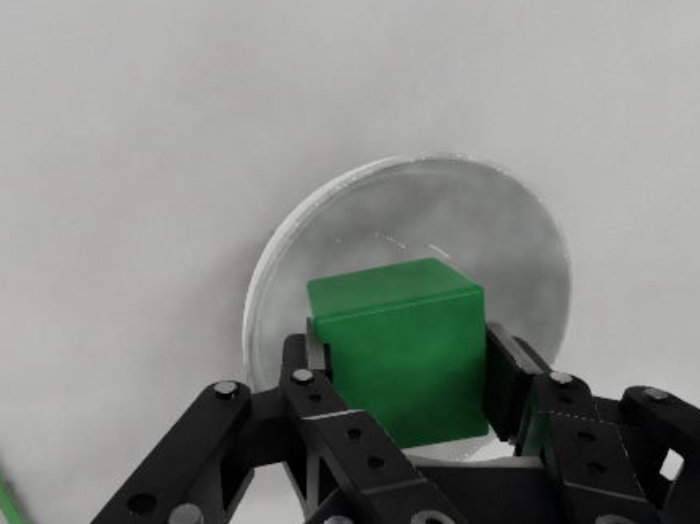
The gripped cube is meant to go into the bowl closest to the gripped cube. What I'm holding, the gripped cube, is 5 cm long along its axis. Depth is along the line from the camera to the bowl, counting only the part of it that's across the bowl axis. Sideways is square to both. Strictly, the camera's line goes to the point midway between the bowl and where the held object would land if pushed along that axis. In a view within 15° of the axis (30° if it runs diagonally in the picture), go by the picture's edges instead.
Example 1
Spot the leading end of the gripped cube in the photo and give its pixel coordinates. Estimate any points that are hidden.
(377, 329)
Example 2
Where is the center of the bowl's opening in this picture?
(416, 343)
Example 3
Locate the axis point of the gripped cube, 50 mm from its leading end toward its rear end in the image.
(406, 380)
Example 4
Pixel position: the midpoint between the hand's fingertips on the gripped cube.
(393, 343)
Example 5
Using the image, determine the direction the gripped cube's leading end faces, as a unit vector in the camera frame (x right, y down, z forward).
[0.01, -0.38, 0.92]
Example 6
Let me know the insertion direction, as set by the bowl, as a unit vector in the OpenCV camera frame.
[-0.23, -0.42, 0.88]
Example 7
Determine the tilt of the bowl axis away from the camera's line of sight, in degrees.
36°
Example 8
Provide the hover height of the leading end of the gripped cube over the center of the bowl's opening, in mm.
12.0 mm
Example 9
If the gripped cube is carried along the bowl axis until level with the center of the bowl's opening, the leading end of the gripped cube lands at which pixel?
(366, 319)
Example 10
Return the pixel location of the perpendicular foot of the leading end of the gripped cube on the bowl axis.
(429, 354)
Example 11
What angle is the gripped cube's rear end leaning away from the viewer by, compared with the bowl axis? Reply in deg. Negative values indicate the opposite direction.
-12
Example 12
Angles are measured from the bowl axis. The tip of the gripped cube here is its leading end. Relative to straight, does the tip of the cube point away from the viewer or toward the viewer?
away
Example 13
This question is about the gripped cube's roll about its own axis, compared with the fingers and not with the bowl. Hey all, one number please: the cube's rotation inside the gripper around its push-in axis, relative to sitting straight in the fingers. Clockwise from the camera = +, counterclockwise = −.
-11°
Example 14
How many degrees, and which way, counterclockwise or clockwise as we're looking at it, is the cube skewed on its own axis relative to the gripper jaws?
11 degrees counterclockwise
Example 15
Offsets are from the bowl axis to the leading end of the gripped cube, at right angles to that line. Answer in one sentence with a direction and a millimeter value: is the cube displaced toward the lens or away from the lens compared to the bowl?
It is displaced 27.2 mm toward the lens.
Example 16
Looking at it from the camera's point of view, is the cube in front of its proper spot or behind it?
front
